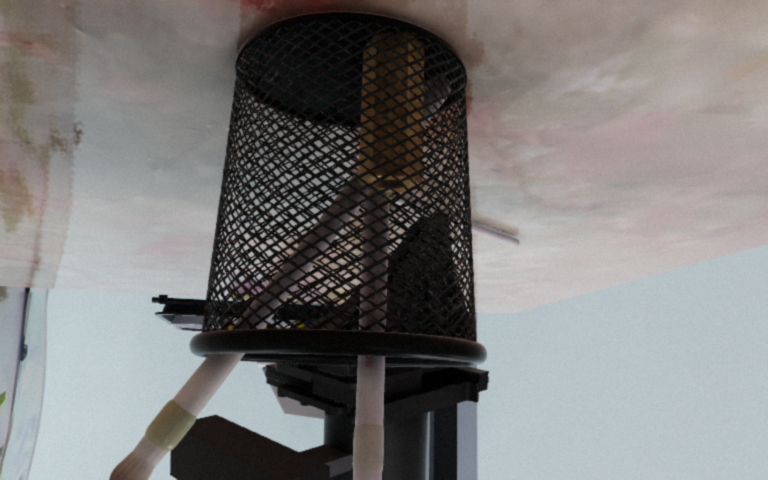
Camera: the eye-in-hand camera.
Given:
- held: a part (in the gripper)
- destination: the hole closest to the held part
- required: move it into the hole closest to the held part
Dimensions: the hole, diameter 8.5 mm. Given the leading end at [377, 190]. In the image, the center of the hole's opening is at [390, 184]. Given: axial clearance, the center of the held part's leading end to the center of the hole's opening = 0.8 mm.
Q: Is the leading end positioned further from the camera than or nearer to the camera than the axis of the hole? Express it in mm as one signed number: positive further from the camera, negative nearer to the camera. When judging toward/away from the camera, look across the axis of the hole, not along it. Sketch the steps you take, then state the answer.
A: Leading end at [377, 190], hole at [390, 184]
Gap along the axis ≈ 0.8 mm
Pushed straight in, it lands at [377, 187]
Its miss has a component of 3.5 px further from the camera
Scale that way ≈ 1.04 px/mm
Offset = 3.5 / 1.04 = 3.4 mm
So: 3.4

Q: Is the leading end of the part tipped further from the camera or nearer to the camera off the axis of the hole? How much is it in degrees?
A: 12° further
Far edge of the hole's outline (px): [389, 188]
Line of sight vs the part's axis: 61°
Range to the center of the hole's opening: 18.8 cm
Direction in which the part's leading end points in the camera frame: [0.02, -0.91, 0.42]
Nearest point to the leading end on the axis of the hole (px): [390, 187]
